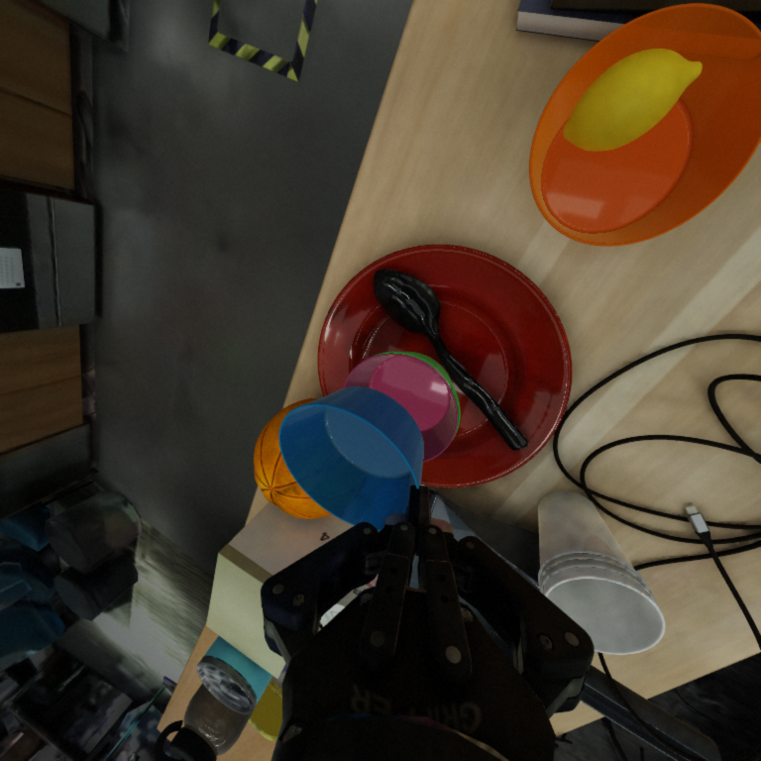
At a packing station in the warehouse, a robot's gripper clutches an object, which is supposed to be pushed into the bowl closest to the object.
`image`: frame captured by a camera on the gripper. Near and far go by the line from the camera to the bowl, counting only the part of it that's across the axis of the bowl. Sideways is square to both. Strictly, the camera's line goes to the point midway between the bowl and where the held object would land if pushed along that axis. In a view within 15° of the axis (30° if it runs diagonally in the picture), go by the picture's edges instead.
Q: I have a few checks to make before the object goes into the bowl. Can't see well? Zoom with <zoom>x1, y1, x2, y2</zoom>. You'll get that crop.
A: <zoom>250, 280, 510, 540</zoom>
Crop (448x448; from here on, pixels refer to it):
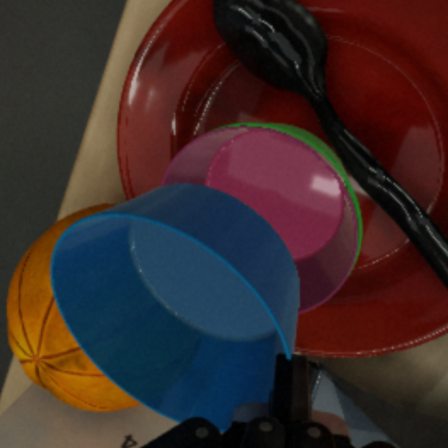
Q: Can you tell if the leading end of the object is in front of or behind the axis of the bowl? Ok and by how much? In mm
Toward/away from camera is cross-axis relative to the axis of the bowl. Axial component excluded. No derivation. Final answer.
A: 7.0 mm behind
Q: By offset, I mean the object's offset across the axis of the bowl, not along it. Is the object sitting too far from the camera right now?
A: Yes
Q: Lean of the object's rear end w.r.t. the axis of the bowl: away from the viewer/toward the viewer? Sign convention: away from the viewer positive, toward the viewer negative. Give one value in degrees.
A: 11
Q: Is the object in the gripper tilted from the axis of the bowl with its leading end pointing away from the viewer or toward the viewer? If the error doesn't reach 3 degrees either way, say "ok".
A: Toward
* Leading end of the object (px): [210, 264]
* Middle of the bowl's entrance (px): [250, 227]
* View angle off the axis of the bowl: 31 degrees
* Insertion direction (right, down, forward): [0.34, -0.32, 0.88]
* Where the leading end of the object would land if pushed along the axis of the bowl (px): [236, 229]
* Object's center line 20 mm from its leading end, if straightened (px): [194, 285]
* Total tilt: 11 degrees
